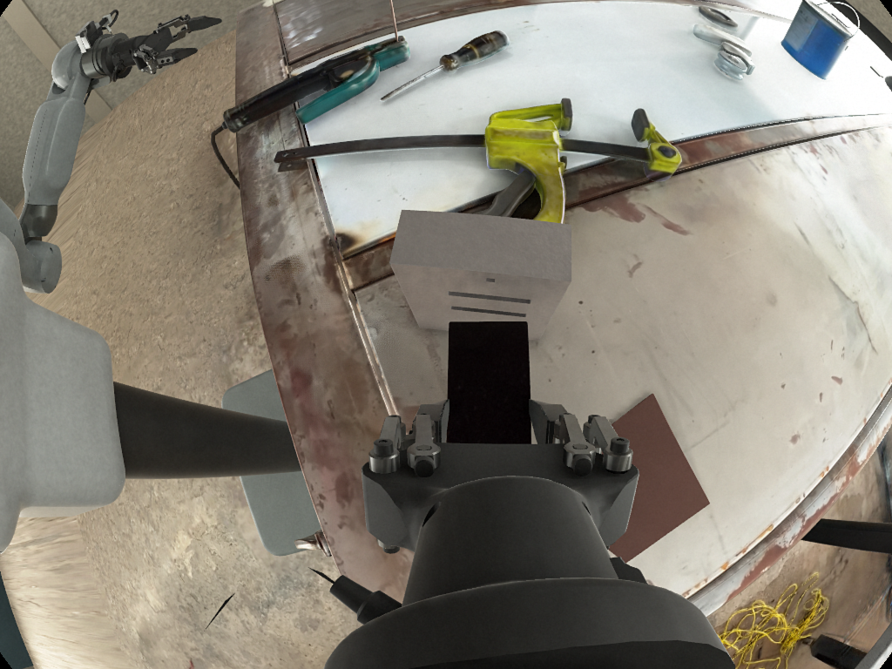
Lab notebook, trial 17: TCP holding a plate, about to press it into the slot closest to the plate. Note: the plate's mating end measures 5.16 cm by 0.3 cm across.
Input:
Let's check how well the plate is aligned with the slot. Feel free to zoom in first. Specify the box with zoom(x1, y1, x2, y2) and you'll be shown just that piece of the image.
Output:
zoom(360, 230, 600, 470)
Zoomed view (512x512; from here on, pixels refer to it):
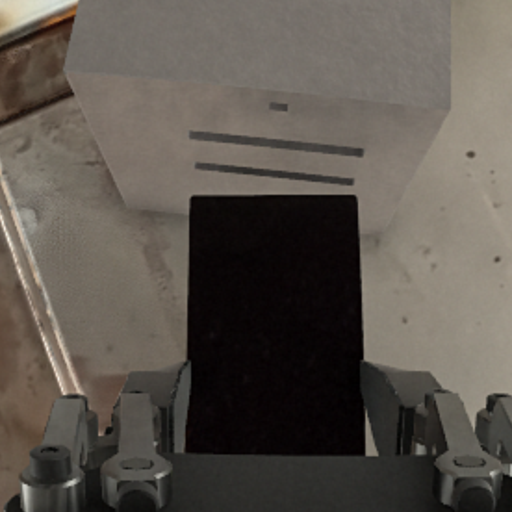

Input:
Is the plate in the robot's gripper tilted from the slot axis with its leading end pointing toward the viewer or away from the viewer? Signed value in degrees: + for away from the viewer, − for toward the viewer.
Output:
1.3

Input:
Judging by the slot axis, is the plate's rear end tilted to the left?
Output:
no

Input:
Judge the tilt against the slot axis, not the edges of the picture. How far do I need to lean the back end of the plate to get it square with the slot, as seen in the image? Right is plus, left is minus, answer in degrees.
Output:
-6.8°

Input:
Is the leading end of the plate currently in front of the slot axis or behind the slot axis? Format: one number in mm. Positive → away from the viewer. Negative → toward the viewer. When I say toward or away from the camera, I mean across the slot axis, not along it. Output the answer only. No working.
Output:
2.4

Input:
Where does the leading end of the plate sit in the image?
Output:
(273, 196)

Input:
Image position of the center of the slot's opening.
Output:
(275, 143)

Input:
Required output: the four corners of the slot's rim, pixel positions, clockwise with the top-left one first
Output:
(186, 130), (366, 149), (363, 157), (188, 139)

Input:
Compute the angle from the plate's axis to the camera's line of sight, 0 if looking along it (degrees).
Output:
70.0°

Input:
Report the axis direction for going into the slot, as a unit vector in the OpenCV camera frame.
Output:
[0.14, -0.95, 0.28]

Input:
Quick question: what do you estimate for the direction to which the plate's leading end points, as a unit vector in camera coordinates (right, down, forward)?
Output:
[0.02, -0.95, 0.31]

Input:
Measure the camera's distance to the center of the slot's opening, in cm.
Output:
25.1 cm

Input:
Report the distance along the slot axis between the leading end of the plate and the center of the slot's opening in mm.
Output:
16.4 mm

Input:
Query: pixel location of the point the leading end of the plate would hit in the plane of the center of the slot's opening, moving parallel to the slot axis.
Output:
(279, 147)

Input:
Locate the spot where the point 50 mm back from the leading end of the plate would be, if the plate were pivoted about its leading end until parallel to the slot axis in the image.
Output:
(255, 357)

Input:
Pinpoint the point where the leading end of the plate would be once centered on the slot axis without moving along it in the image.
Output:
(270, 193)
